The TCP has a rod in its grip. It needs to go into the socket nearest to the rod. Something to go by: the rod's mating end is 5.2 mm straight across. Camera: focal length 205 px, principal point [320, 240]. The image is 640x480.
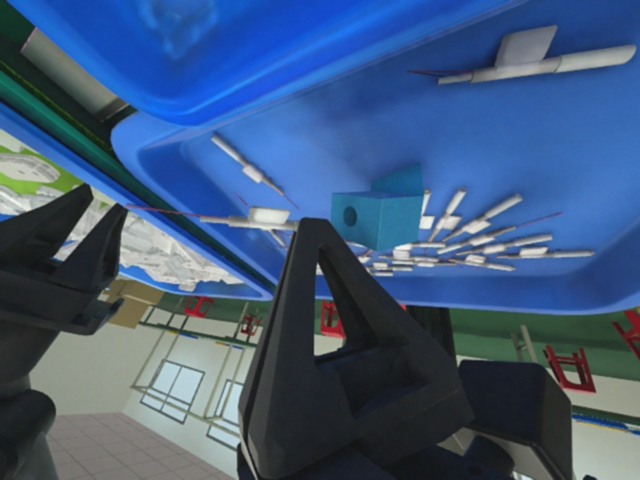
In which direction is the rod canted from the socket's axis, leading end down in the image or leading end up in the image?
Down
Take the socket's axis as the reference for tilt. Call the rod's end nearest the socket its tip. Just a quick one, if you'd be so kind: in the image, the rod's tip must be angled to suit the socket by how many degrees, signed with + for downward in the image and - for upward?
-12°
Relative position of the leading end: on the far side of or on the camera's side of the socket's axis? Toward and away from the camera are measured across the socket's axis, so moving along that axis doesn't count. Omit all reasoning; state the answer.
Far side
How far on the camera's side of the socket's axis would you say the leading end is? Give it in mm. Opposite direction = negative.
-2.1
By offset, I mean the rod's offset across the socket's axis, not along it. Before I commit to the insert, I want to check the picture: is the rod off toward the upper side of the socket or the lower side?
It's off toward the lower side in the picture.
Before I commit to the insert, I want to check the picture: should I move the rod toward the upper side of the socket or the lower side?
Move it toward the upper side in the picture.
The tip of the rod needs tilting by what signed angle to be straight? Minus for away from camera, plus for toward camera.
-6°
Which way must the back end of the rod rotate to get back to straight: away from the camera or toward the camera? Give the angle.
Toward the camera, 6°
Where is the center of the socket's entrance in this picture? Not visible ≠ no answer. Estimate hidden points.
[349, 216]
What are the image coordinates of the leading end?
[330, 228]
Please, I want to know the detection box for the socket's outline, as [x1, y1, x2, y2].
[343, 206, 357, 226]
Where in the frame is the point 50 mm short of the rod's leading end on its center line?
[223, 219]
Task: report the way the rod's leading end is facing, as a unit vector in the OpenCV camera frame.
[0.89, 0.04, 0.45]
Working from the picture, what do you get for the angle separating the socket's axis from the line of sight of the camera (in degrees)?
49 degrees
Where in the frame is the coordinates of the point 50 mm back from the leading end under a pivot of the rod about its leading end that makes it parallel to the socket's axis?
[226, 244]
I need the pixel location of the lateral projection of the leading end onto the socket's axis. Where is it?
[332, 218]
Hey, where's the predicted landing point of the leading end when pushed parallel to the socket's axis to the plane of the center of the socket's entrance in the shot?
[348, 225]
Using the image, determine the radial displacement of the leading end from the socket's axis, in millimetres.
5.2 mm
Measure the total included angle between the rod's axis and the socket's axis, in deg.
13 degrees
